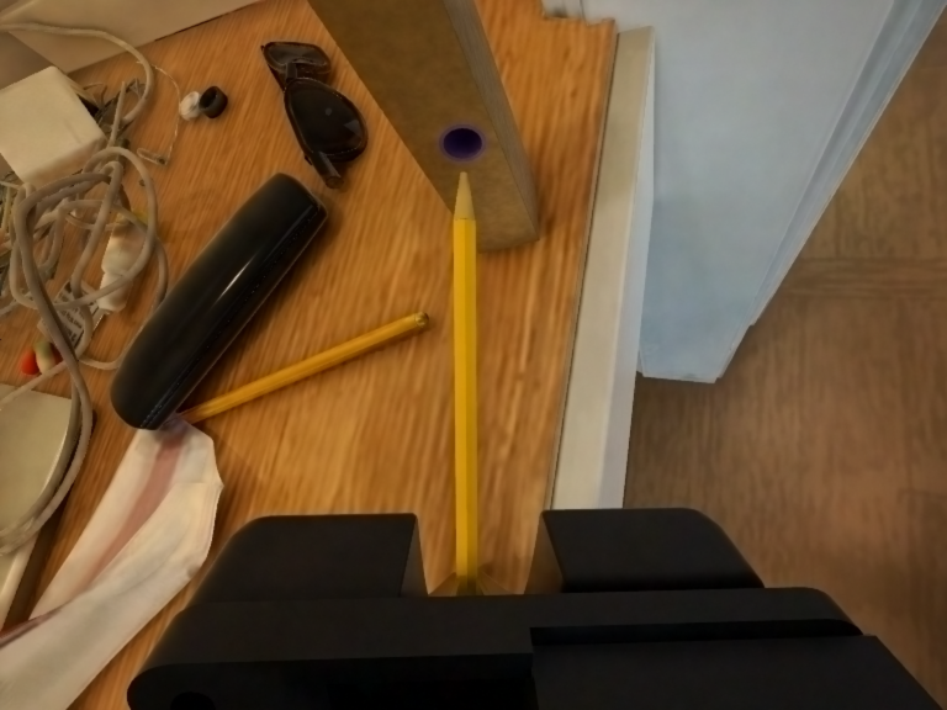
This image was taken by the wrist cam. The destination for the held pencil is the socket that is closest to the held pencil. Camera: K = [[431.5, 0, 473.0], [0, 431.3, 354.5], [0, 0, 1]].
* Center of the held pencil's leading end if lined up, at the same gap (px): (463, 177)
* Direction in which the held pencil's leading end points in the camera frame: [-0.01, -1.00, -0.05]
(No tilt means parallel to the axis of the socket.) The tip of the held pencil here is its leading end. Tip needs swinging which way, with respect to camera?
Away from the camera.
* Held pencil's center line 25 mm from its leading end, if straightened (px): (465, 244)
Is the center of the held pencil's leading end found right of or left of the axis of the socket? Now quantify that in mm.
0.2 mm right
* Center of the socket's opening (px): (462, 144)
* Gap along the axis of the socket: 12.9 mm
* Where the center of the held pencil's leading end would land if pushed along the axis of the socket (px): (463, 139)
